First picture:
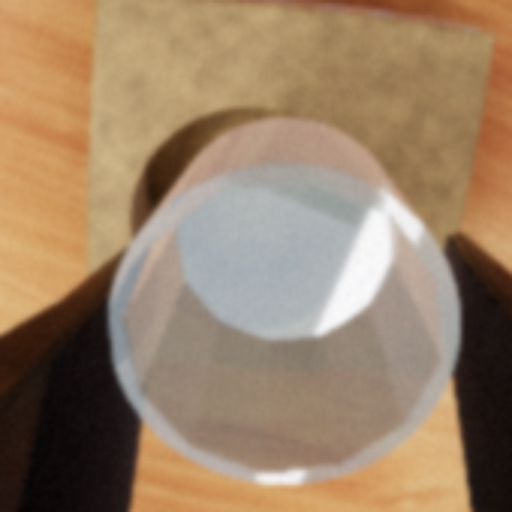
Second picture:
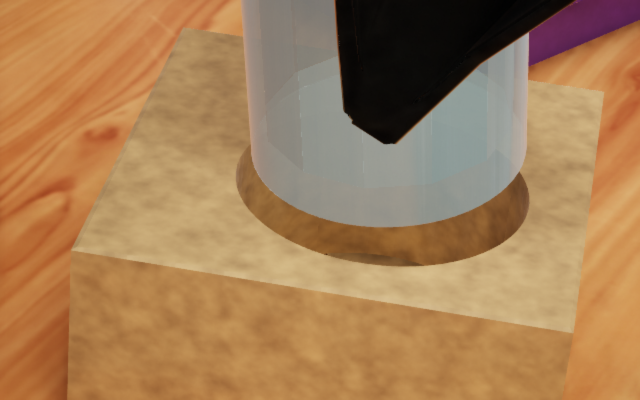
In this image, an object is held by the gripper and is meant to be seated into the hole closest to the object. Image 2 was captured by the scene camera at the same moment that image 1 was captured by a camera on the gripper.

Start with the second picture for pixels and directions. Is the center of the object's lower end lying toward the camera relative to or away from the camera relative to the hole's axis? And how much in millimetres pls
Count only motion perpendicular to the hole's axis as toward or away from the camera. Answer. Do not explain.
Away, 8 mm
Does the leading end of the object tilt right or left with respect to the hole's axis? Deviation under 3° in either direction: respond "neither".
Right
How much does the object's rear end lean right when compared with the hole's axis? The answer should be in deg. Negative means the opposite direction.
-6
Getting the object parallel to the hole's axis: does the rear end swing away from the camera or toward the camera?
Away
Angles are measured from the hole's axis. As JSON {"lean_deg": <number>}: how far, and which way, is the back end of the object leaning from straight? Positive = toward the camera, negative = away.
{"lean_deg": 5}
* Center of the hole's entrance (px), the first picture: [250, 225]
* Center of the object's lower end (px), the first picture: [284, 233]
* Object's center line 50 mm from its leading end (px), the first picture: [284, 306]
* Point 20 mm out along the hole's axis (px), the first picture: [254, 256]
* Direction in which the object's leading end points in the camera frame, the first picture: [0.02, -0.20, 0.98]
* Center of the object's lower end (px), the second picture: [388, 144]
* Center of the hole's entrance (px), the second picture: [382, 184]
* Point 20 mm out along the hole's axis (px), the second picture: [391, 103]
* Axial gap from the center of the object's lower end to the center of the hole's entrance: 5 mm
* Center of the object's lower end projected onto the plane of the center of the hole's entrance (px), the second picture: [386, 164]
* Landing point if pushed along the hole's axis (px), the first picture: [282, 226]
